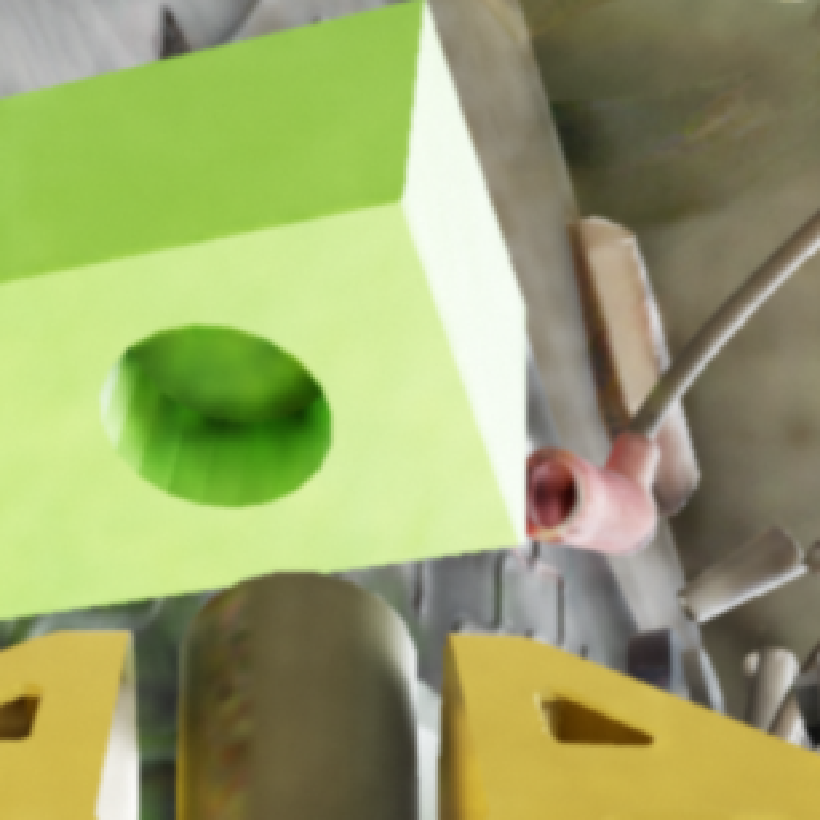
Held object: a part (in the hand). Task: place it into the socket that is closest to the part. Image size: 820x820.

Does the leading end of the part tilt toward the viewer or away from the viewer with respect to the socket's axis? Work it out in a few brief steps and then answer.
Leading end at (296, 655)
10 mm back along its center line: (297, 796)
If it were straight, that would be at (276, 799)
The difference has a component of 6.6 px toward the viewer
At about 12.28 px/mm, that's 6.6 / 12.28 = 0.5 mm
Its rear end leans asin(0.5 / 10) = 3° that way, so its leading end points away from the viewer
=> away

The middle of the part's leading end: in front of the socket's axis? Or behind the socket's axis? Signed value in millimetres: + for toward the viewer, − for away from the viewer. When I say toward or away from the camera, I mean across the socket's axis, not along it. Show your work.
Leading end at (296, 655), socket at (215, 419)
Gap along the axis ≈ 34.5 mm
Pushed straight in, it lands at (347, 303)
Its miss has a component of 139.6 px toward the viewer
Scale that way ≈ 9.96 px/mm
Offset = 139.6 / 9.96 = 14.0 mm
=> 14.0

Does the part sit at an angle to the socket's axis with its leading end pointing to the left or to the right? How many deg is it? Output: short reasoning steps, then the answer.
Leading end at (296, 655)
10 mm back along its center line: (297, 796)
If it were straight, that would be at (276, 799)
The difference has a component of 20.4 px to the right
At about 18.66 px/mm, that's 20.4 / 18.66 = 1.1 mm
Its rear end leans asin(1.1 / 10) = 6° that way, so its leading end points to the left
=> left, 6°
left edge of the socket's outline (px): (100, 395)
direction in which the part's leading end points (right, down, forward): [0.03, -0.44, 0.89]
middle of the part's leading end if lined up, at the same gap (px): (132, 778)
